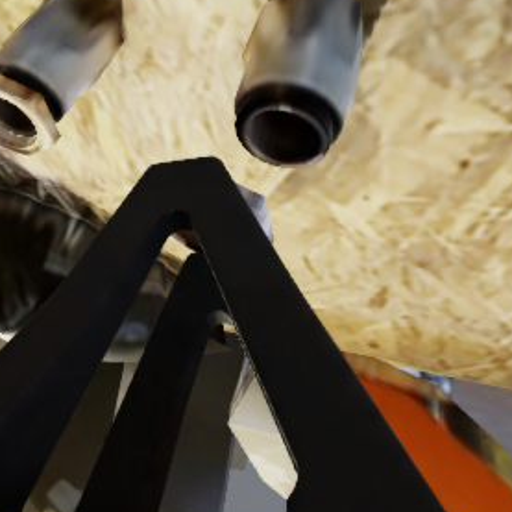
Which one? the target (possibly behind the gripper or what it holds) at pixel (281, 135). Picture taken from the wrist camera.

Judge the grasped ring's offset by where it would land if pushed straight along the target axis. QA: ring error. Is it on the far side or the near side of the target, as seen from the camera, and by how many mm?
Far side, 10 mm

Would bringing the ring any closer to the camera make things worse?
No

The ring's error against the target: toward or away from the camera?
Away

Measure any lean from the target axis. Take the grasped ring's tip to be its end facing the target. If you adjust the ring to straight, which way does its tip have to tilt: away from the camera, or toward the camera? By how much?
Away from the camera, 3 degrees

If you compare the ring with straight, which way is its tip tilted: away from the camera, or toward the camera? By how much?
Toward the camera, 3 degrees

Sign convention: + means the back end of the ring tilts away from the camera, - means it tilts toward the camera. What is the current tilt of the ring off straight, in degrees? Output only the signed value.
+3

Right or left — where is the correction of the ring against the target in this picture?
Right

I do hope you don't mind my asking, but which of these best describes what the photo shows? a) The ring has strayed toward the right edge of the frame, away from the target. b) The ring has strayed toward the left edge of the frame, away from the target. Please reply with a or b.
b

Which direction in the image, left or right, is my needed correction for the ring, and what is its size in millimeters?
Right, 9 mm
